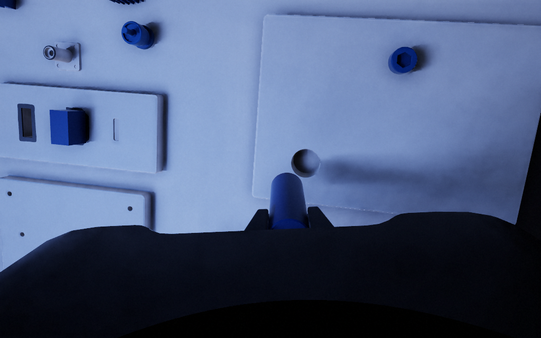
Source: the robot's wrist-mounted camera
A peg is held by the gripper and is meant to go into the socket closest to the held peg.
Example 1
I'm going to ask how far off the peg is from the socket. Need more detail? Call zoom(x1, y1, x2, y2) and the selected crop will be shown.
zoom(230, 110, 370, 250)
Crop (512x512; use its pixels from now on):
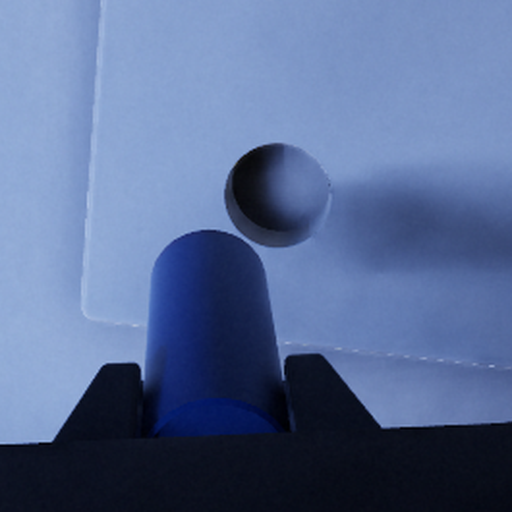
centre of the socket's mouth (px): [277, 195]
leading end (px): [208, 282]
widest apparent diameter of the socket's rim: 105 px
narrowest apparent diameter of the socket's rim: 103 px
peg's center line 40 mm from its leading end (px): [215, 426]
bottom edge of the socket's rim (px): [276, 247]
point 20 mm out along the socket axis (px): [271, 218]
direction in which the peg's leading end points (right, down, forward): [0.03, -0.33, 0.94]
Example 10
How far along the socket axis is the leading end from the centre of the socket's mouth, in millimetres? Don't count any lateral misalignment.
Unclear from nearly end-on: roughly 28 to 49 mm. A side view would settle it.
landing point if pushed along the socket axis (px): [227, 237]
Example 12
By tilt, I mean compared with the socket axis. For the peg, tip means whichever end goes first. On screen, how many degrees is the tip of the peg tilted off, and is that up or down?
9.3°, up
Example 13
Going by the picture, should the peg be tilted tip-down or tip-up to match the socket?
tip-down
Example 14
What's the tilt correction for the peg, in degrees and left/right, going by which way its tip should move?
6.7° right
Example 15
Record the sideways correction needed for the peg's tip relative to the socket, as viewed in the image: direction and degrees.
Right, 6.7°
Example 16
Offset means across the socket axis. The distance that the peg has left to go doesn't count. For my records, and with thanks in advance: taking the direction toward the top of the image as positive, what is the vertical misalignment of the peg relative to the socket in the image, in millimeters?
-7 mm
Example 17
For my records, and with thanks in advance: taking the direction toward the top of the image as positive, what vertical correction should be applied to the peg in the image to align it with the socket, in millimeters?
+7 mm
